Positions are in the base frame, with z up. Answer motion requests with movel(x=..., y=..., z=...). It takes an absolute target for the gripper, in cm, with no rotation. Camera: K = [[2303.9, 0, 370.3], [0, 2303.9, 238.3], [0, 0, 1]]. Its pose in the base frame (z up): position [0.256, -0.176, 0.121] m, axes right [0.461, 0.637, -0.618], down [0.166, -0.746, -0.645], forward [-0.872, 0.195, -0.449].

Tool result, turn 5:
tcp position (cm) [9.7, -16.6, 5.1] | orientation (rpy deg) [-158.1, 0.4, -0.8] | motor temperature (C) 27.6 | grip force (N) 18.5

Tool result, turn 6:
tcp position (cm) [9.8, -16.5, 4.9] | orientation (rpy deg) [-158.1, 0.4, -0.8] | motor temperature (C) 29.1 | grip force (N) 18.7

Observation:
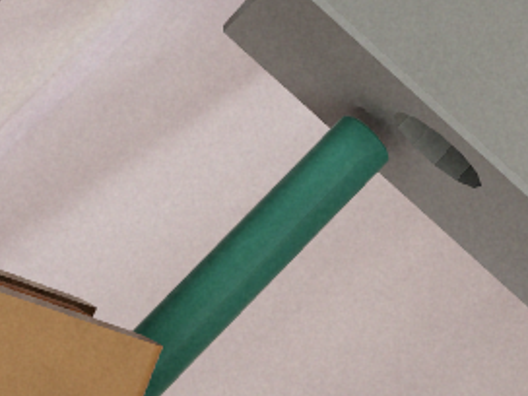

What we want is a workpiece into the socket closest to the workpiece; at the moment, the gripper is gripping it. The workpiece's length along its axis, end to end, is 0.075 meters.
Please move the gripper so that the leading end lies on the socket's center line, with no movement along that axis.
movel(x=10.5, y=-16.5, z=4.7)
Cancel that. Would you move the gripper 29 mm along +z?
movel(x=9.8, y=-16.5, z=7.8)
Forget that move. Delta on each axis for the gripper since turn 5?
[0.1, 0.1, -0.2]
